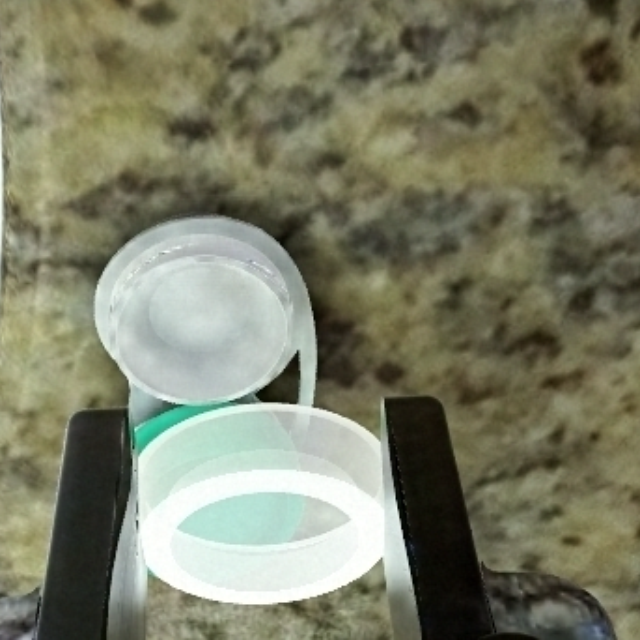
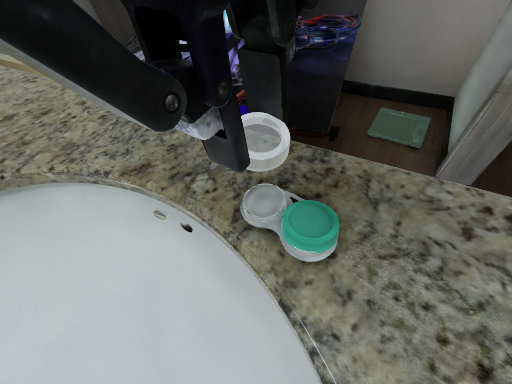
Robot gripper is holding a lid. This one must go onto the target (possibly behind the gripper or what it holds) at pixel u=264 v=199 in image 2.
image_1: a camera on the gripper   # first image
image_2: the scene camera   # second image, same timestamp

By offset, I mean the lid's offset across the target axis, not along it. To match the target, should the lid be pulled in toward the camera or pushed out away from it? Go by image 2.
Pulled in
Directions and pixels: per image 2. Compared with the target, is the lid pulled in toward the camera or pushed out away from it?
Pushed out
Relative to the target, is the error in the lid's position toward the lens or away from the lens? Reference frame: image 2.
Away from the lens
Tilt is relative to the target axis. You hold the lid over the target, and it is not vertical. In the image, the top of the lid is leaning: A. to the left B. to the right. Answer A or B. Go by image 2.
B
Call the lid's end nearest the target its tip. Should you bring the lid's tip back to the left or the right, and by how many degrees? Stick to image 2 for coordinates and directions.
The right, 8°
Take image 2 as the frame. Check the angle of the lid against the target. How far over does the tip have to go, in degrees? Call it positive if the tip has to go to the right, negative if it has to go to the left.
+8°
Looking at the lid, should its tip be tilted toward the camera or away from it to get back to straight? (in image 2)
toward
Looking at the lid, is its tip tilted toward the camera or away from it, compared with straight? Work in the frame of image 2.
away
